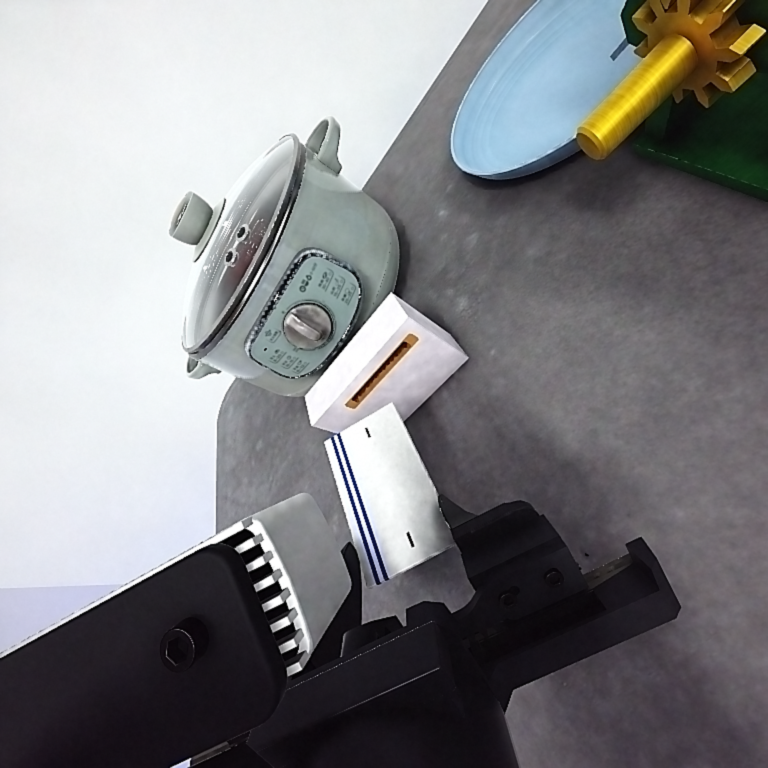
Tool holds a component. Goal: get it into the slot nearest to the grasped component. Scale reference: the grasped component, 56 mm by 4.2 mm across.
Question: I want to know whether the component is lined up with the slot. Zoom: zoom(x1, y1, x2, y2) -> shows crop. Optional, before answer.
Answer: zoom(170, 320, 500, 650)
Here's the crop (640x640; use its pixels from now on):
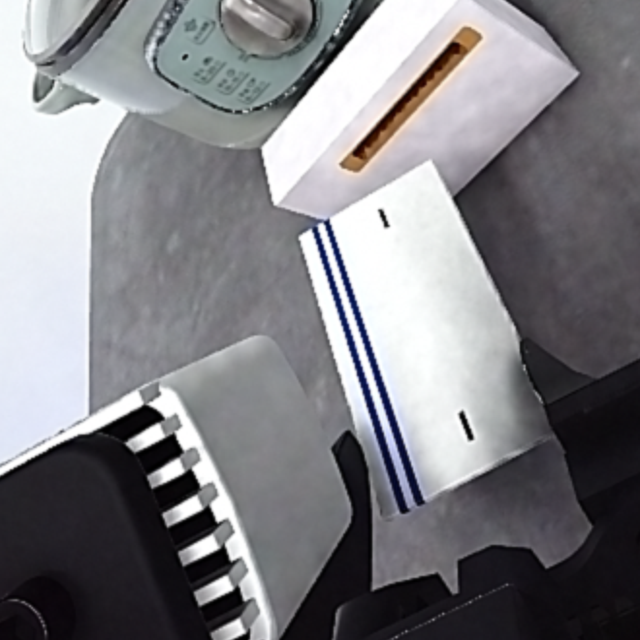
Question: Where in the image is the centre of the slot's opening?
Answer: (407, 103)
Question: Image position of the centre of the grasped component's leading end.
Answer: (366, 199)
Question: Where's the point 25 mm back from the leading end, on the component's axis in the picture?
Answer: (388, 257)
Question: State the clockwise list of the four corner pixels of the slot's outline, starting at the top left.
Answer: (454, 39), (469, 49), (366, 161), (350, 154)
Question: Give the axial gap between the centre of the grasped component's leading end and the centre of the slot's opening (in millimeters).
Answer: 23 mm
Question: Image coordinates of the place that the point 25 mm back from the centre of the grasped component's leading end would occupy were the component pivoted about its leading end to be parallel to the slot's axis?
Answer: (385, 254)
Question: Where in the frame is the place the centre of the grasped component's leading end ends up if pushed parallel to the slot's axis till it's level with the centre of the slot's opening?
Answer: (350, 155)
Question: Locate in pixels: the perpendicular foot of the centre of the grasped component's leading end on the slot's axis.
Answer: (428, 145)
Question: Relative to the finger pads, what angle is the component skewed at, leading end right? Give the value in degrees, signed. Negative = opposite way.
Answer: -0.9
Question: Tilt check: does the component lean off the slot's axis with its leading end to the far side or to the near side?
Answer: near side
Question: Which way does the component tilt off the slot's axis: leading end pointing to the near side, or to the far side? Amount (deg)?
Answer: near side, 6.1 degrees
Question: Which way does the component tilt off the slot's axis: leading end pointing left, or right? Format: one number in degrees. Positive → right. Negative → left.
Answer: -0.8
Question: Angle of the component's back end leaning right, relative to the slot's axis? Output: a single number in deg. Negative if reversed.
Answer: 0.8
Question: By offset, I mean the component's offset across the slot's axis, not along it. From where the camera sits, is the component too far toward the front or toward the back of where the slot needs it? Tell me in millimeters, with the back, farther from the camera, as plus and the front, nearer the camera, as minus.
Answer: +14 mm
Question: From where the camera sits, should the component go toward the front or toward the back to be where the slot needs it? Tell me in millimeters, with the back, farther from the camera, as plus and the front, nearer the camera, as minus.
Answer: -14 mm
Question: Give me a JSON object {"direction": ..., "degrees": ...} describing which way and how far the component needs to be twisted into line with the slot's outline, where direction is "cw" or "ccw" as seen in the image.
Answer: {"direction": "ccw", "degrees": 21.5}
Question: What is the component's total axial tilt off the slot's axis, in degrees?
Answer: 6.2 degrees
